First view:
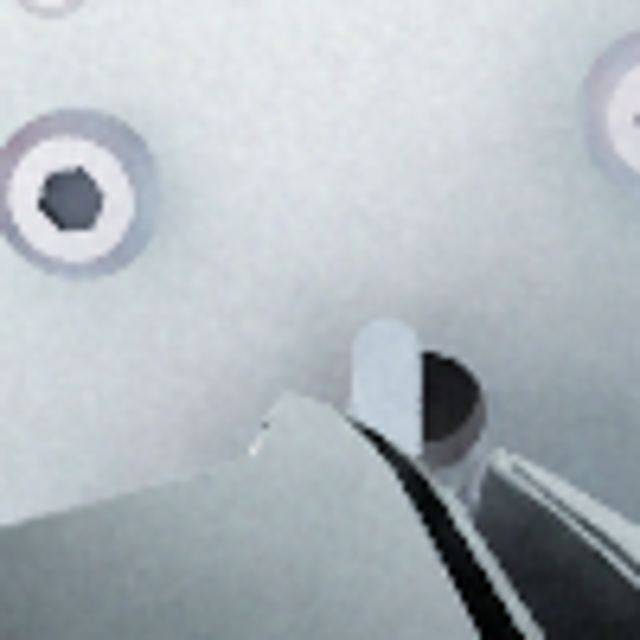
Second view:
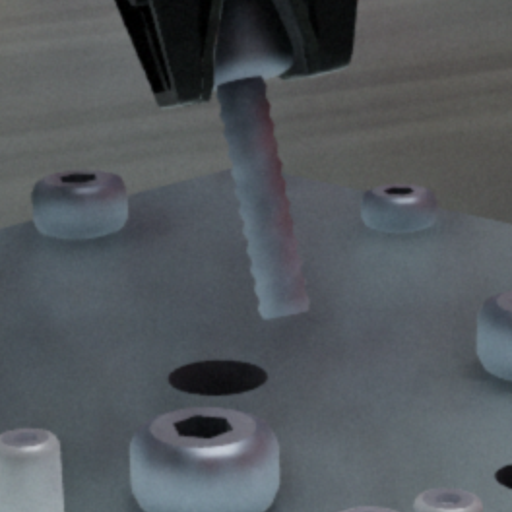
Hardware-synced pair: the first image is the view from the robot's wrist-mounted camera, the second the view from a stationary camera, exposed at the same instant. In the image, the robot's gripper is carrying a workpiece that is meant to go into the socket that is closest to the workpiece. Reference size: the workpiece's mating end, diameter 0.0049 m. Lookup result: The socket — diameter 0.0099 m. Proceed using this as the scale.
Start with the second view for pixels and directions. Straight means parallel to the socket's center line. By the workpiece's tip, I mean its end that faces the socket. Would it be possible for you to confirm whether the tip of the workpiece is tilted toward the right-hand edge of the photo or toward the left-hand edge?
It is tilted toward the right-hand edge.
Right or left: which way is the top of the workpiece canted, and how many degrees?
Left, 10 degrees
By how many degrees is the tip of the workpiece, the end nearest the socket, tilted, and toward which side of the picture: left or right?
10° to the right
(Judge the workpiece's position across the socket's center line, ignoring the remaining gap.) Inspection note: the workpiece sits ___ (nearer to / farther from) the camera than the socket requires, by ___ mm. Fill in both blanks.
Nearer to, 4.2 mm
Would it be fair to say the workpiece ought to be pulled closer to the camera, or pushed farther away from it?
pushed
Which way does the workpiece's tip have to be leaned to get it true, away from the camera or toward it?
Away
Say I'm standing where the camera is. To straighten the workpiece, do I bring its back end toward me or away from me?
Toward
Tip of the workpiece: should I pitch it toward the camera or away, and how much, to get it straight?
Away, 17°
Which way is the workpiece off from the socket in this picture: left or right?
right
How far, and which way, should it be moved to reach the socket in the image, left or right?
6.8 mm left
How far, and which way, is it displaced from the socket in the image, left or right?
6.8 mm right
